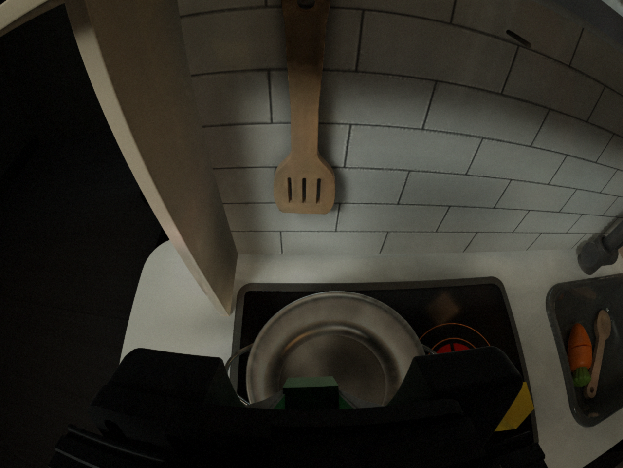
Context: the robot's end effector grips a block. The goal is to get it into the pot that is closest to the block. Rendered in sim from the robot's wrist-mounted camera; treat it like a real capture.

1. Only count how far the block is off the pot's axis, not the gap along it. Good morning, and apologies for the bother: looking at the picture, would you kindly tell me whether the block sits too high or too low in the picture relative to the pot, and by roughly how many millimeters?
Too low, by 21.9 mm
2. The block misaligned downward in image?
Yes
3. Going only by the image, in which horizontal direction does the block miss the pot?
Leftward
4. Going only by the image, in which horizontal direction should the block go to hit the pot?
Rightward
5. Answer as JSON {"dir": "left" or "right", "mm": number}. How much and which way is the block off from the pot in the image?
{"dir": "left", "mm": 18.6}
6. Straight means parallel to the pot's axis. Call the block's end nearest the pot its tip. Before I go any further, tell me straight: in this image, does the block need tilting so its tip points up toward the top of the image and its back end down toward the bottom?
No
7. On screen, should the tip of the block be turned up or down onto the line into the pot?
down
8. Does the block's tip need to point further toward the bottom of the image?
Yes
